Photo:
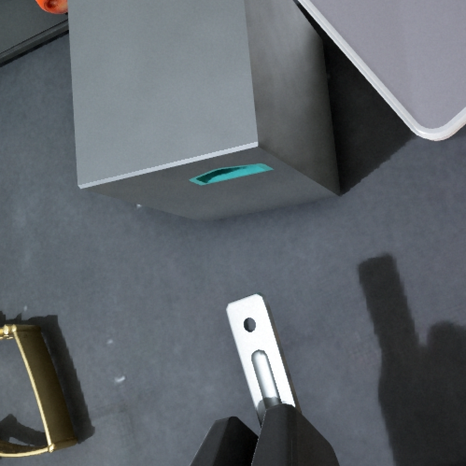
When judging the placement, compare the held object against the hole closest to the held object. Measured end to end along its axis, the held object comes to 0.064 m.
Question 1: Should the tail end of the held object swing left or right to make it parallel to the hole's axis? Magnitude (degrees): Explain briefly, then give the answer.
Leading end at (243, 297)
10 mm back along its center line: (263, 362)
If it were straight, that would be at (249, 364)
The difference has a component of 13.3 px right
At about 6.76 px/mm, that's 13.3 / 6.76 = 2.0 mm
Its tail end leans asin(2.0 / 10) = 12° that way, so its leading end points left
Answer: Left, 12°
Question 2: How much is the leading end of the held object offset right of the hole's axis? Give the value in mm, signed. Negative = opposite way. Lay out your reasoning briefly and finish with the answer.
Leading end at (243, 297), hole at (227, 173)
Gap along the axis ≈ 19.9 mm
Pushed straight in, it lands at (231, 169)
Its miss has a component of 4.8 px right
Scale that way ≈ 6.38 px/mm
Offset = 4.8 / 6.38 = 0.8 mm
Answer: 0.8
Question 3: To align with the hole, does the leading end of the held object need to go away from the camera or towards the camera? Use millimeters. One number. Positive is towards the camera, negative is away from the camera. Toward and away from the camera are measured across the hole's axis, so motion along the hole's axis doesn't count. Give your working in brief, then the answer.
Leading end at (243, 297), hole at (227, 173)
Gap along the axis ≈ 19.9 mm
Pushed straight in, it lands at (231, 169)
Its miss has a component of 3.3 px towards the camera
Scale that way ≈ 1.76 px/mm
Offset = 3.3 / 1.76 = 1.9 mm
Answer: -1.9
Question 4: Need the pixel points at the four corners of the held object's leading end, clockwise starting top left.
(223, 304), (260, 290), (264, 290), (227, 303)
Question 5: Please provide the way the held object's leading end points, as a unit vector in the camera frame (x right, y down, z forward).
[-0.29, -0.95, 0.16]
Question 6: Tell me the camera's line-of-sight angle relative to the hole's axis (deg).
74°
